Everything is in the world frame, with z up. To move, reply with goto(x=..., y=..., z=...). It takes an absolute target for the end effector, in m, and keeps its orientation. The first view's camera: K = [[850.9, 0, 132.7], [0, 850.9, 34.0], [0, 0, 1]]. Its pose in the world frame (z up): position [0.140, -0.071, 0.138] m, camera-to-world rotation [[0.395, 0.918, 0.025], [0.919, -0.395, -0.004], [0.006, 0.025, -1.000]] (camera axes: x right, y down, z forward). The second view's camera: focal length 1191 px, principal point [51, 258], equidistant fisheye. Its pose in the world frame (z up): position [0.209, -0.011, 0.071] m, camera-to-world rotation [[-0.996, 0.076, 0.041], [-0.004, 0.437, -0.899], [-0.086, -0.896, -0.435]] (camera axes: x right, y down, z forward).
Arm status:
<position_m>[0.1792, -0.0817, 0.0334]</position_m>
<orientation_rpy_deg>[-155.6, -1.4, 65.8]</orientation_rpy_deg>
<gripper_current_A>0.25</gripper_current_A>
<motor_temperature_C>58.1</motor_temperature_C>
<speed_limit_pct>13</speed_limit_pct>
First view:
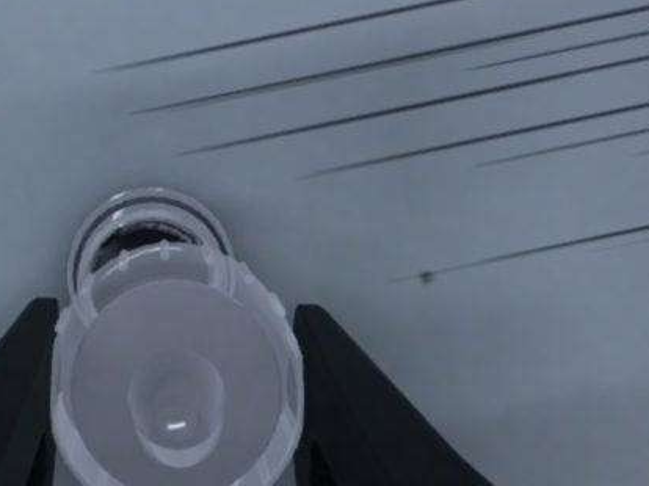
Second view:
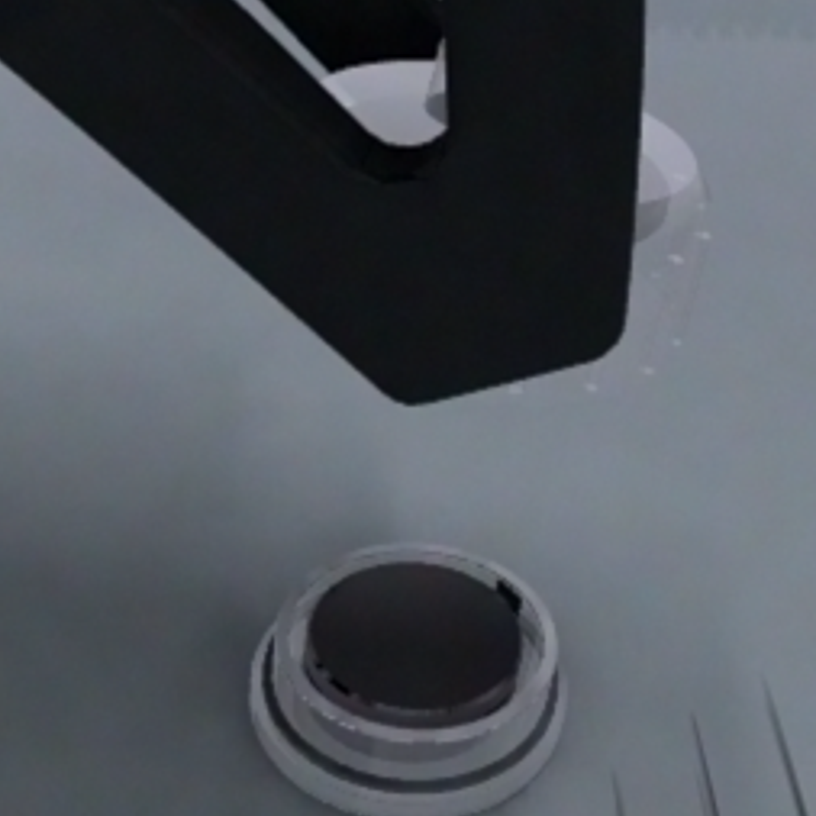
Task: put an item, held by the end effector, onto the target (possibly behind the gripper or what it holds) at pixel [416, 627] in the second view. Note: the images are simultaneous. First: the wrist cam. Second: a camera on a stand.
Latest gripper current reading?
0.25 A
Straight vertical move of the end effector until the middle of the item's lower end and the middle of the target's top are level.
goto(x=0.1792, y=-0.0817, z=-0.0021)
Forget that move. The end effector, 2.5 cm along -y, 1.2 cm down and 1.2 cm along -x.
goto(x=0.1672, y=-0.1067, z=0.0214)
